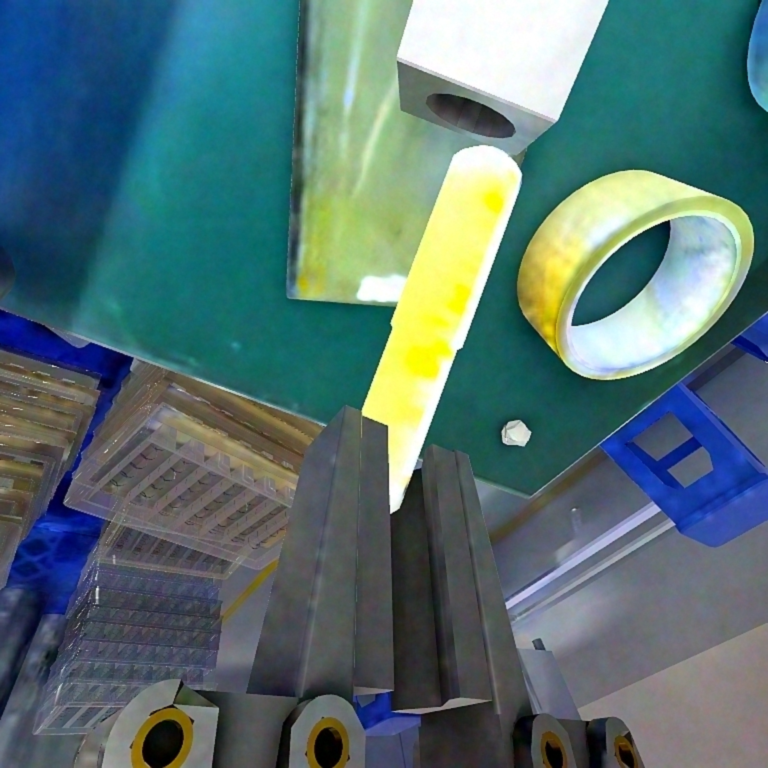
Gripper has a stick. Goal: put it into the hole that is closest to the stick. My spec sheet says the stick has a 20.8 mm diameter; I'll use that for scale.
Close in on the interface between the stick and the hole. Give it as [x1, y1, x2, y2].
[370, 70, 740, 440]
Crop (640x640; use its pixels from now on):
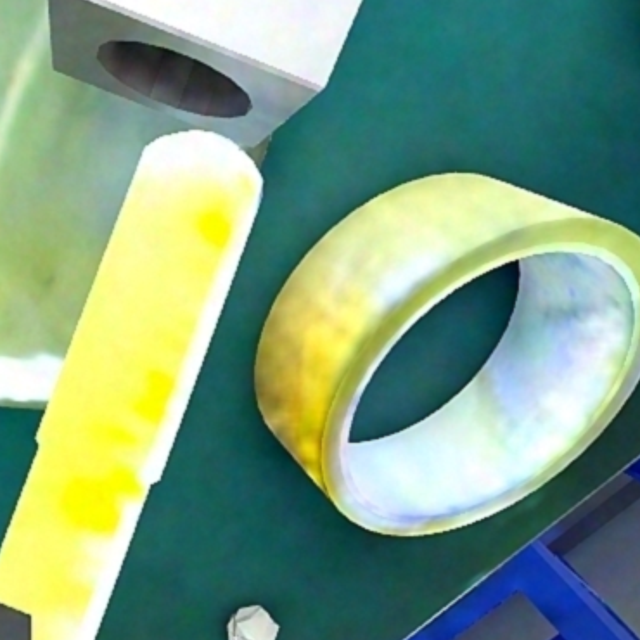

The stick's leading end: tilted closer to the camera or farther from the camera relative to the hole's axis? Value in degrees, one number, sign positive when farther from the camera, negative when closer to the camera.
+22

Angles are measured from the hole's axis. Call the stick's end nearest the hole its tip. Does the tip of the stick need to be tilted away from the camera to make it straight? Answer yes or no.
no

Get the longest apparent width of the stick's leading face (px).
107 px

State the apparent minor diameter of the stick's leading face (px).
68 px

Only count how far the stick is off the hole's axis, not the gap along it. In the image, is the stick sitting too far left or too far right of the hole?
Right

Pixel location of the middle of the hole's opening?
(173, 82)

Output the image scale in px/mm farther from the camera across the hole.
2.0

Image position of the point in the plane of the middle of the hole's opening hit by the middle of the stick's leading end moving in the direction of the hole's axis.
(229, 102)

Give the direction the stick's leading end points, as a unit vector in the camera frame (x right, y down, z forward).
[0.35, -0.94, 0.06]

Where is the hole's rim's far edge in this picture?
(167, 105)

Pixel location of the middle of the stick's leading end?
(206, 162)

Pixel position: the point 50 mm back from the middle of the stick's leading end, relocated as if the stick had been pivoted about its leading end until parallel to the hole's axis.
(96, 443)

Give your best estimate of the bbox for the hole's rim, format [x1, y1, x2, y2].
[96, 40, 251, 117]

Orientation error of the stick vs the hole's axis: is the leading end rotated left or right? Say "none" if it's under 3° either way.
none
